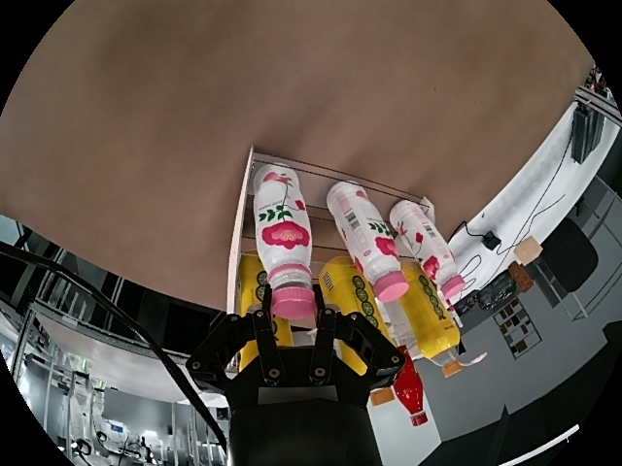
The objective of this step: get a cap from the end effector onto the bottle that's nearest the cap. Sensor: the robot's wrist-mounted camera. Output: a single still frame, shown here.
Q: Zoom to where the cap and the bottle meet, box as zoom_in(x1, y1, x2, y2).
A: zoom_in(240, 240, 340, 340)
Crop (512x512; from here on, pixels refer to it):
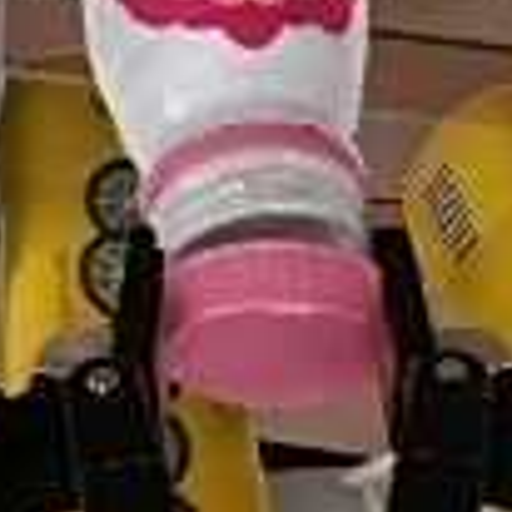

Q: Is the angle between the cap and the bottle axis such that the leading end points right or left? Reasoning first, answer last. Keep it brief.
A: Leading end at (272, 301)
10 mm back along its center line: (274, 352)
If it were straight, that would be at (281, 351)
The difference has a component of 7.1 px left
At about 5.93 px/mm, that's 7.1 / 5.93 = 1.2 mm
Its tail end leans asin(1.2 / 10) = 7° that way, so its leading end points right
=> right

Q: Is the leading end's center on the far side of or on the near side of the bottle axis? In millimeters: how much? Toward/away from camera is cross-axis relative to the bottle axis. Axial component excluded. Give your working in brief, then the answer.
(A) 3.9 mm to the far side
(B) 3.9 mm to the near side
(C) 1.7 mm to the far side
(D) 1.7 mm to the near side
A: Leading end at (272, 301), bottle at (264, 265)
Gap along the axis ≈ 5.2 mm
Pushed straight on, it lands at (268, 276)
Its miss has a component of 11.9 px to the far side
Scale that way ≈ 3.02 px/mm
Offset = 11.9 / 3.02 = 3.9 mm
=> A

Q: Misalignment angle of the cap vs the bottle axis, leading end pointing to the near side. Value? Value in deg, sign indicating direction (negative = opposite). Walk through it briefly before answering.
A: If it were straight, the cap would be seen about 59° from end-on
It's seen about 61° from end-on
Its tail end leans 61 - 59 = 2° to the far side, so its leading end points to the near side
=> 2
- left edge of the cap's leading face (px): (155, 307)
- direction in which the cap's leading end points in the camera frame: [-0.07, -0.70, 0.71]
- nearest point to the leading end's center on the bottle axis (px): (268, 290)
